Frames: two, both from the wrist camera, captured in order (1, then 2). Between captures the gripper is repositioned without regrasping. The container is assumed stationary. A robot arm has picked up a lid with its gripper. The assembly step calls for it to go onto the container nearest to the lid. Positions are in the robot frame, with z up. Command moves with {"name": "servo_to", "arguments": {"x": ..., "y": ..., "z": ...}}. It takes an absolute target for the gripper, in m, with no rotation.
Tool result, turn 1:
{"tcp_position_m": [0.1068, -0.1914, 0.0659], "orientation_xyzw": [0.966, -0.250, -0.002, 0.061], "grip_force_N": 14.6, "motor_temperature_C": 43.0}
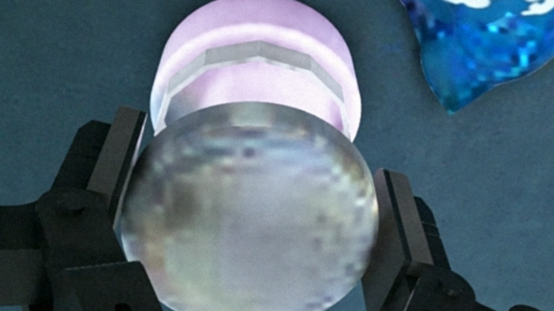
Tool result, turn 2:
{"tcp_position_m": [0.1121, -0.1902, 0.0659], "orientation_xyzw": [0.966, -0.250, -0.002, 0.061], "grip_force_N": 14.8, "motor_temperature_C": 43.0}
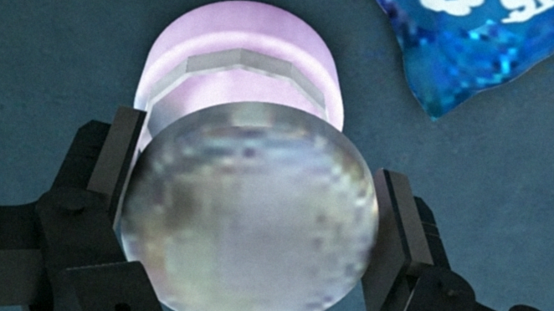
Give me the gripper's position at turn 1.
[0.1068, -0.1914, 0.0659]
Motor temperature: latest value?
43.0 C
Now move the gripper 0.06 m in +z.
{"name": "servo_to", "arguments": {"x": 0.1121, "y": -0.1902, "z": 0.1259}}
